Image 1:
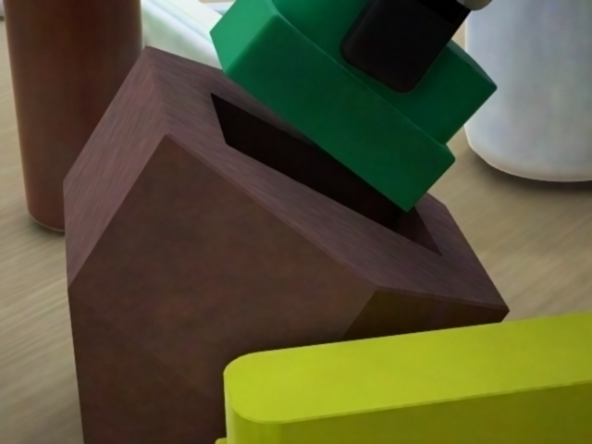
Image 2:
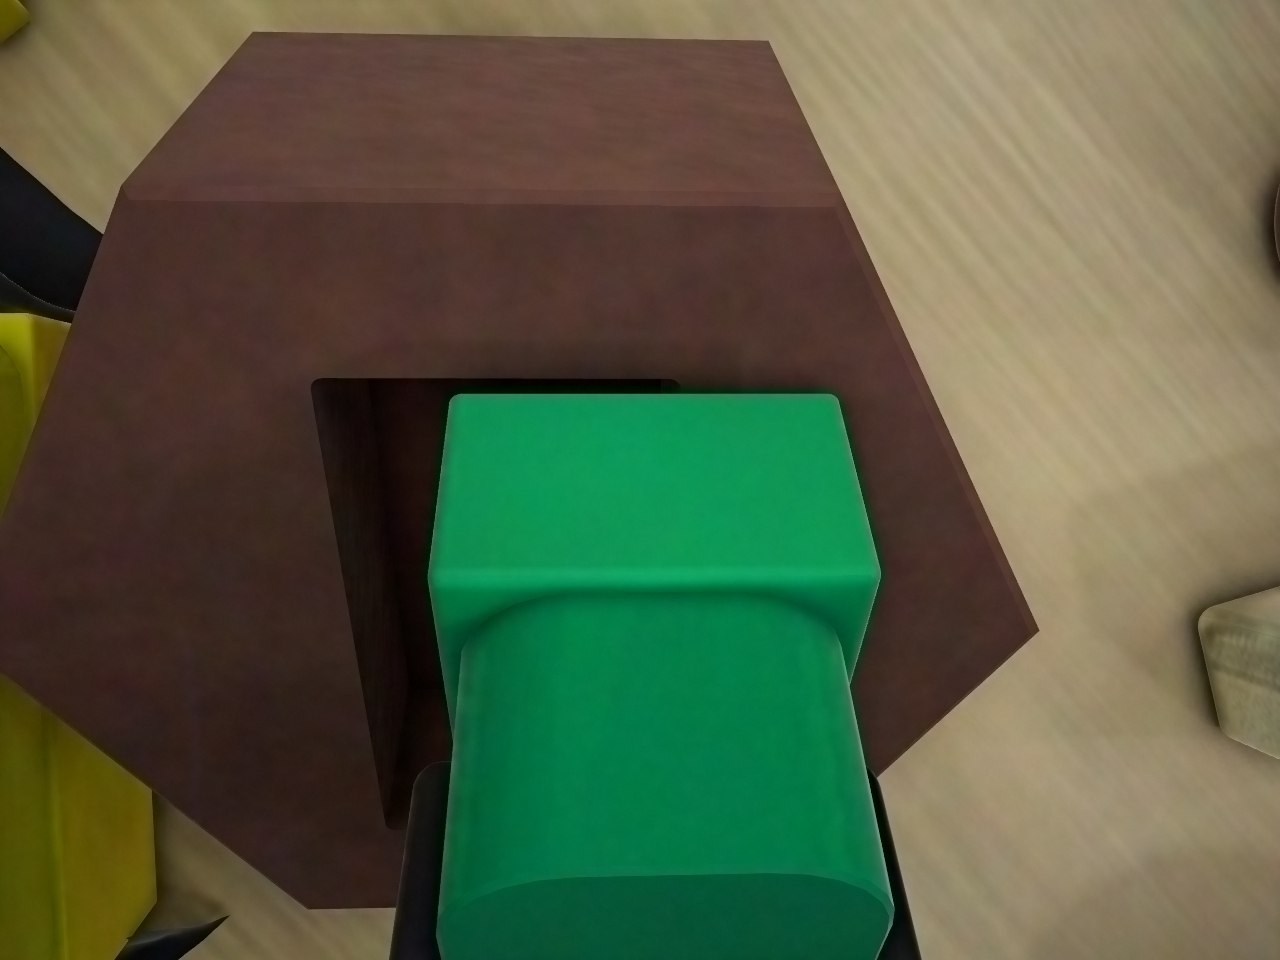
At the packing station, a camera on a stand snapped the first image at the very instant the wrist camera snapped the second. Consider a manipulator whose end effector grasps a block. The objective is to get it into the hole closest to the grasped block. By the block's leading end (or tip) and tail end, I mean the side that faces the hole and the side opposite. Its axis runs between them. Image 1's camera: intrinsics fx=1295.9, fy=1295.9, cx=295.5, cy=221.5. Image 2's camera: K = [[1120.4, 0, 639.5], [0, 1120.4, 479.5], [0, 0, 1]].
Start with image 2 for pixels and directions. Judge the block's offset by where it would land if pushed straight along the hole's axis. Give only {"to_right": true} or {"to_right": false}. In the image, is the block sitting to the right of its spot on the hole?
{"to_right": true}

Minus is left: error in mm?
12.6 mm

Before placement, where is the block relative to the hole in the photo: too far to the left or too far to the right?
It's too far to the right.

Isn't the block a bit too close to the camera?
Yes

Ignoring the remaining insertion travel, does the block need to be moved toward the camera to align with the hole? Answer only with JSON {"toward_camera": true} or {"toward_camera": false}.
{"toward_camera": false}

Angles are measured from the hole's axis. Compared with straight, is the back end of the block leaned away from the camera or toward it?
Away from the camera

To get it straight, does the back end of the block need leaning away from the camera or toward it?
Toward the camera
